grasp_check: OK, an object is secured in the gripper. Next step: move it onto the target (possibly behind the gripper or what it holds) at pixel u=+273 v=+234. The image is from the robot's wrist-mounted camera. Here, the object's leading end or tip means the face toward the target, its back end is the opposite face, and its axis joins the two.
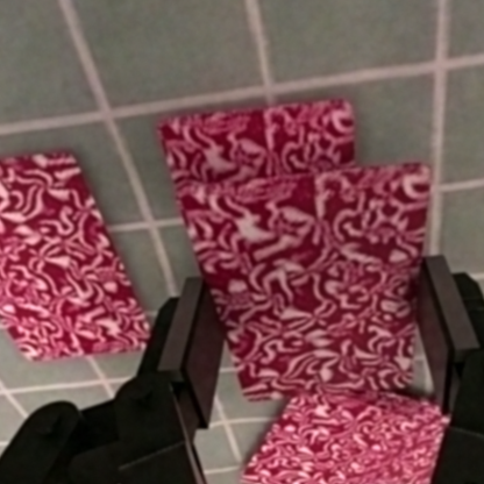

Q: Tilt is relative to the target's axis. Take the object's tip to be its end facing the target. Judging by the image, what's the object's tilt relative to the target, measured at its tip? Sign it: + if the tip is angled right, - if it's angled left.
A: -2°

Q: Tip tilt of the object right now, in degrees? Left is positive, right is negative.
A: +2°

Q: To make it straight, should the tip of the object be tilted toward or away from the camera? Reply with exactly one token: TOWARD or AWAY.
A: AWAY

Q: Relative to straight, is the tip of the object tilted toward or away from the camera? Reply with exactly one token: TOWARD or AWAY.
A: TOWARD

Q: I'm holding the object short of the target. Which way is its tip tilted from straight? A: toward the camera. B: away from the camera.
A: A

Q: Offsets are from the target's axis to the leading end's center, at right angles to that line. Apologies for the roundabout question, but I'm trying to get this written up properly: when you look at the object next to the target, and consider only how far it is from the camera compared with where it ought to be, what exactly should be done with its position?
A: Move it farther from the camera

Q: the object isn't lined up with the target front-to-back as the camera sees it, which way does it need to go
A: back, away from the camera

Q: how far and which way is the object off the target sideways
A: 13.5 mm right
